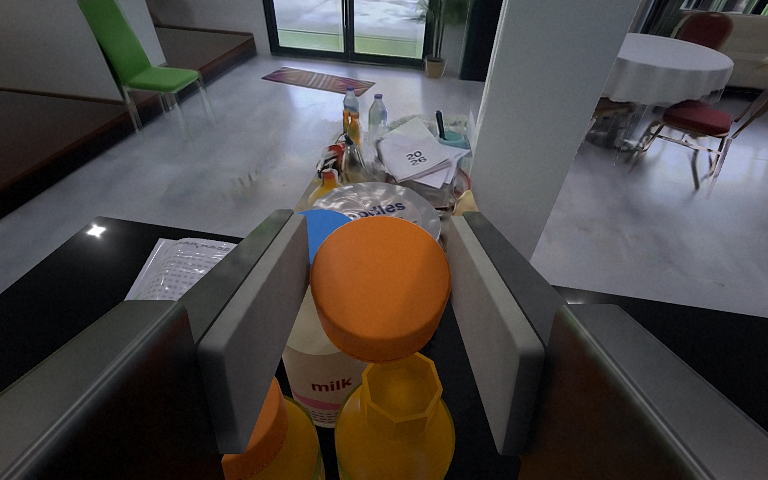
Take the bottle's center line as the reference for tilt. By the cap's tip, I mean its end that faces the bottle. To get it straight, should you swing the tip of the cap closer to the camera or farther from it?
closer
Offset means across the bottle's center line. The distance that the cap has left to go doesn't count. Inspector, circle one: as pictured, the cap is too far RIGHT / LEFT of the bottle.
Left
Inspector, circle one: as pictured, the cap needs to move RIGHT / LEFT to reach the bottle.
Right
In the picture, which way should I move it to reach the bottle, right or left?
right
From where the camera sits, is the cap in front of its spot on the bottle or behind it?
behind
